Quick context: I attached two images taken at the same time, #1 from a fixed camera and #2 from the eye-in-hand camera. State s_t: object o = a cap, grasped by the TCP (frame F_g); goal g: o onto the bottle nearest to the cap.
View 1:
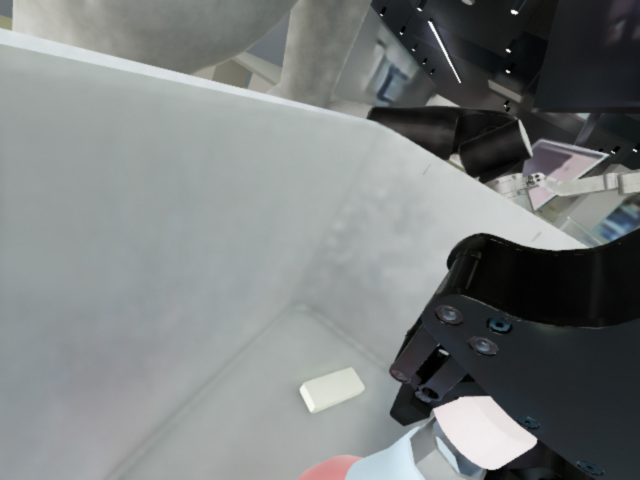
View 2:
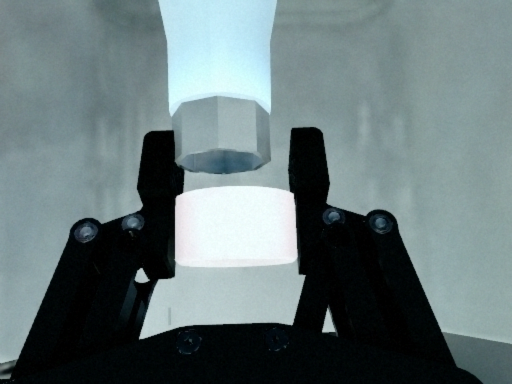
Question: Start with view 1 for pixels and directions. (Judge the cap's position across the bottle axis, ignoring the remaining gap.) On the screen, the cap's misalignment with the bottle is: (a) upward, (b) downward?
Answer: (a) upward
